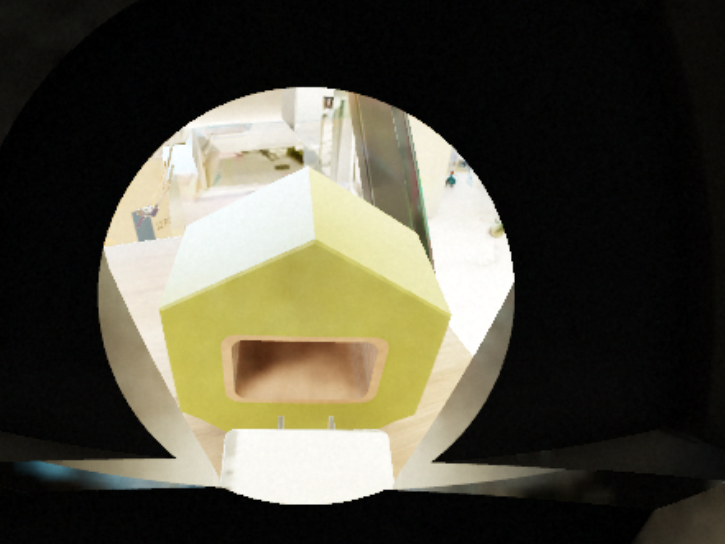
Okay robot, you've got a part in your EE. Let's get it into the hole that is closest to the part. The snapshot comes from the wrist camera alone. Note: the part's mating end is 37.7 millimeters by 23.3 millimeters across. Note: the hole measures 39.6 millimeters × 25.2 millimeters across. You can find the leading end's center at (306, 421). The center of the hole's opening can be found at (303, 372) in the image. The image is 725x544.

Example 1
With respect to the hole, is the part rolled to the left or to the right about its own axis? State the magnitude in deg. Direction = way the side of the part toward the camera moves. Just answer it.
left, 2°

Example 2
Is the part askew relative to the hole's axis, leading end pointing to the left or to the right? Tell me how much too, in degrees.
right, 1°

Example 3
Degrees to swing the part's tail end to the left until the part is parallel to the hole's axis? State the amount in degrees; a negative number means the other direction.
-1

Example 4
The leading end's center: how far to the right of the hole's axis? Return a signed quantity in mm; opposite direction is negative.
0

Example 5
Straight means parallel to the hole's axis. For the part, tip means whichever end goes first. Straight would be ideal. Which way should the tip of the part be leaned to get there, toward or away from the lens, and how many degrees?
Away from the lens, 4°

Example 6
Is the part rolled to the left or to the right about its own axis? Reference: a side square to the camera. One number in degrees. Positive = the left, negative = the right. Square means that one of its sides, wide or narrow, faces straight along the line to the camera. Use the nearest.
-2

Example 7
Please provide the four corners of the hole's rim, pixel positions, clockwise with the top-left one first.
(230, 339), (380, 342), (365, 400), (235, 398)

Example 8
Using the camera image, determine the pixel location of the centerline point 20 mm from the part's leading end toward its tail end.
(306, 493)

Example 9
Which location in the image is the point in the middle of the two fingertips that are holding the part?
(301, 515)

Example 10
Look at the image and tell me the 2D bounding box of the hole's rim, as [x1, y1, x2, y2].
[230, 339, 380, 400]

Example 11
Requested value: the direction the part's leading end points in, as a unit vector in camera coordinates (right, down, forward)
[-0.01, -0.63, 0.78]

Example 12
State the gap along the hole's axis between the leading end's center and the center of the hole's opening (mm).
16 mm

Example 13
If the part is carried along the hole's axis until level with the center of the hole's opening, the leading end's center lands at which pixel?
(304, 373)
